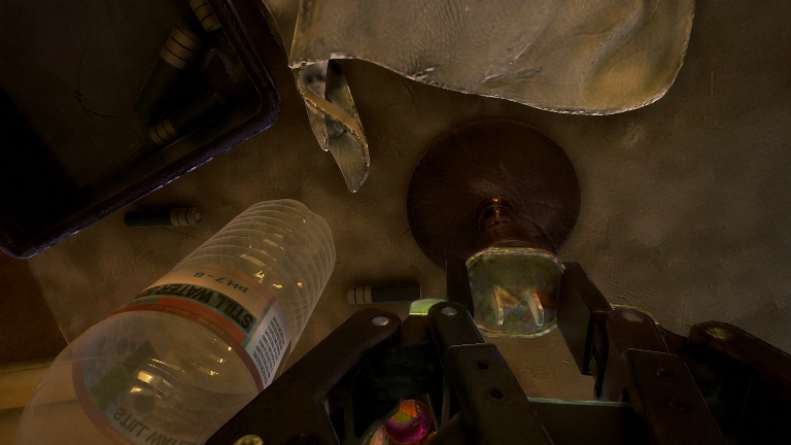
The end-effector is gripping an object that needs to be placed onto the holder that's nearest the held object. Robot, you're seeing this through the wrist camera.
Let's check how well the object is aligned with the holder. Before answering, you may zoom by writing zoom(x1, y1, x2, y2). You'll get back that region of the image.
zoom(410, 200, 590, 380)
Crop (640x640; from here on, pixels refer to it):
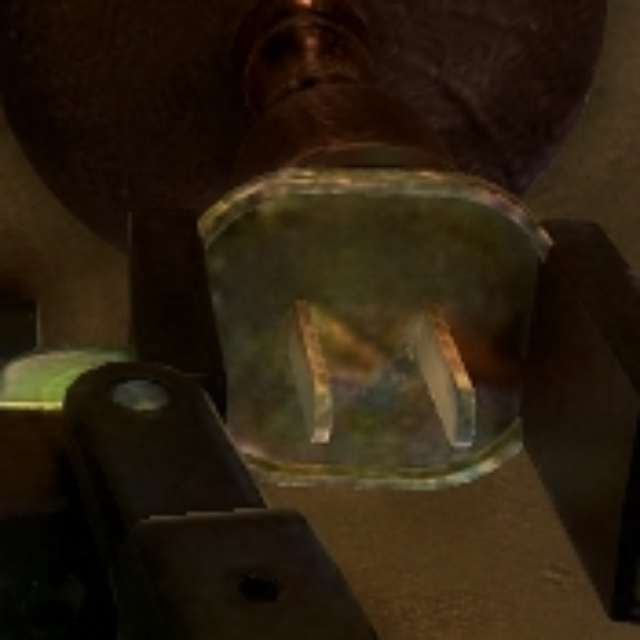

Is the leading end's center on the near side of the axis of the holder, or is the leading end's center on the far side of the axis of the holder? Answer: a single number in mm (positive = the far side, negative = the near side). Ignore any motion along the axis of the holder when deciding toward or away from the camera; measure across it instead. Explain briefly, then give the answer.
Leading end at (360, 323), holder at (368, 275)
Gap along the axis ≈ 12.4 mm
Pushed straight on, it lands at (344, 268)
Its miss has a component of 12.6 px to the near side
Scale that way ≈ 8.43 px/mm
Offset = 12.6 / 8.43 = 1.5 mm
So: -1.5

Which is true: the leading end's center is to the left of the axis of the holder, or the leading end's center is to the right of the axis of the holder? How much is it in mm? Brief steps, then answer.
Leading end at (360, 323), holder at (368, 275)
Gap along the axis ≈ 12.4 mm
Pushed straight on, it lands at (344, 268)
Its miss has a component of 20.6 px left
Scale that way ≈ 9.53 px/mm
Offset = 20.6 / 9.53 = 2.2 mm
So: left, 2.2 mm
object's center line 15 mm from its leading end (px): (386, 402)
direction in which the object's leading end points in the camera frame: [0.07, -0.34, 0.94]
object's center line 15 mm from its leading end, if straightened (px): (383, 401)
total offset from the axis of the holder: 2.6 mm
